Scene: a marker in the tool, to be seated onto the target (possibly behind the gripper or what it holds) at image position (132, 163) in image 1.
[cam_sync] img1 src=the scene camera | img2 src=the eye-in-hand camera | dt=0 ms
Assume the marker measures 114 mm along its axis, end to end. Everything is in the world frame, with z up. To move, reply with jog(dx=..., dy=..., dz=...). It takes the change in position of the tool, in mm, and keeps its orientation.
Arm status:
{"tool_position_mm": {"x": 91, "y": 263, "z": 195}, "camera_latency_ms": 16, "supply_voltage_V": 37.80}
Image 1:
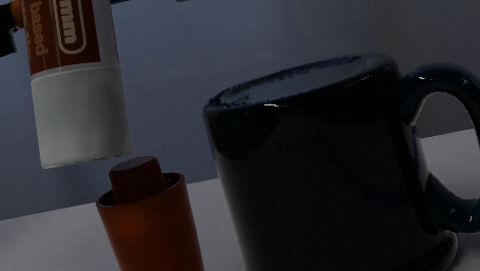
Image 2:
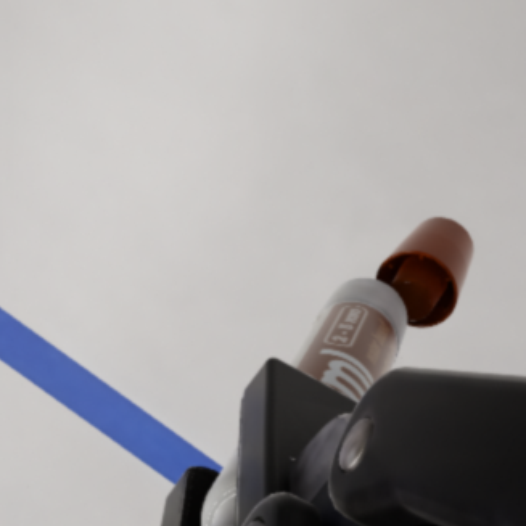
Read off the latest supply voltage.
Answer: 37.80 V
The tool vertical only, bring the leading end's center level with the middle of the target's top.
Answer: jog(dx=0, dy=0, dz=-4)
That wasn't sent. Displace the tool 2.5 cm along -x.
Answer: jog(dx=-25, dy=0, dz=0)
